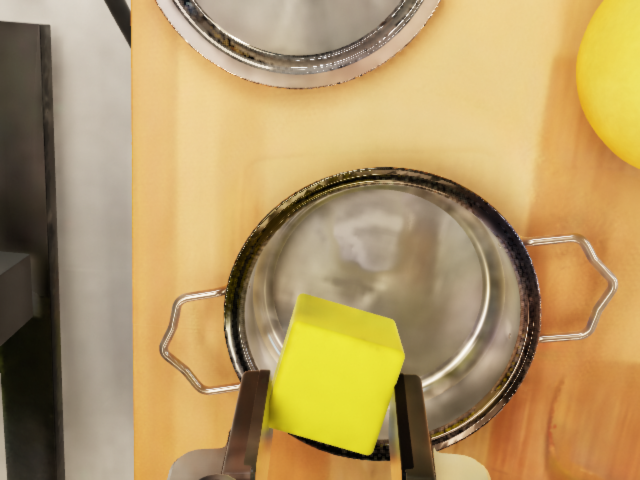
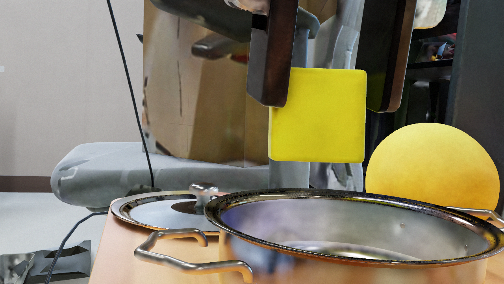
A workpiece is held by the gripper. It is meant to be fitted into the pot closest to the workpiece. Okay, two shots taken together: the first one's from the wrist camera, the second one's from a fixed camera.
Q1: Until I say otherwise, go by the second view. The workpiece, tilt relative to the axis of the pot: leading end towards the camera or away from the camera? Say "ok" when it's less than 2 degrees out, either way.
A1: Towards

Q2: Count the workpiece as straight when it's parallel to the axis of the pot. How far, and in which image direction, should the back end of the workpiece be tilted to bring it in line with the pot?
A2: 2° to the right

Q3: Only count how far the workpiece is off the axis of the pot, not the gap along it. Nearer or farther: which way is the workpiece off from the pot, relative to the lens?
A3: Nearer

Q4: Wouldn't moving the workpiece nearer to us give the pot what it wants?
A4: No

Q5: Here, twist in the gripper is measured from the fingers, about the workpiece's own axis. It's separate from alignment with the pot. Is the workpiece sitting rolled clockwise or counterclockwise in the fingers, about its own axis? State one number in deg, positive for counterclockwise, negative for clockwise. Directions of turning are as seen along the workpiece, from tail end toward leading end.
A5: -16

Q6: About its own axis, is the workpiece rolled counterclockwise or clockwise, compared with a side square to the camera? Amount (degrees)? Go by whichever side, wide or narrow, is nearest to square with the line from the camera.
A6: Counterclockwise, 7 degrees
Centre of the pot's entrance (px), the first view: [381, 324]
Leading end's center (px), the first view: [333, 351]
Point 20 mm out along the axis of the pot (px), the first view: [386, 352]
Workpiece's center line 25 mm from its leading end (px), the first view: [333, 384]
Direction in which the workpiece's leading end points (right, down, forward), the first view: [0.02, -0.18, 0.98]
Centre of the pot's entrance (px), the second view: [348, 214]
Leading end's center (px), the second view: [312, 161]
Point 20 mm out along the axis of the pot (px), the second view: [352, 158]
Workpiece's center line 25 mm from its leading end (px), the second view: [314, 86]
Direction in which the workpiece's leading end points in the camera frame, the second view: [-0.03, 1.00, -0.01]
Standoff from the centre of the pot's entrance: 18.7 mm
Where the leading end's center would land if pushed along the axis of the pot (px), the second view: [308, 215]
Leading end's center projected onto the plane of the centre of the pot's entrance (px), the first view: [333, 325]
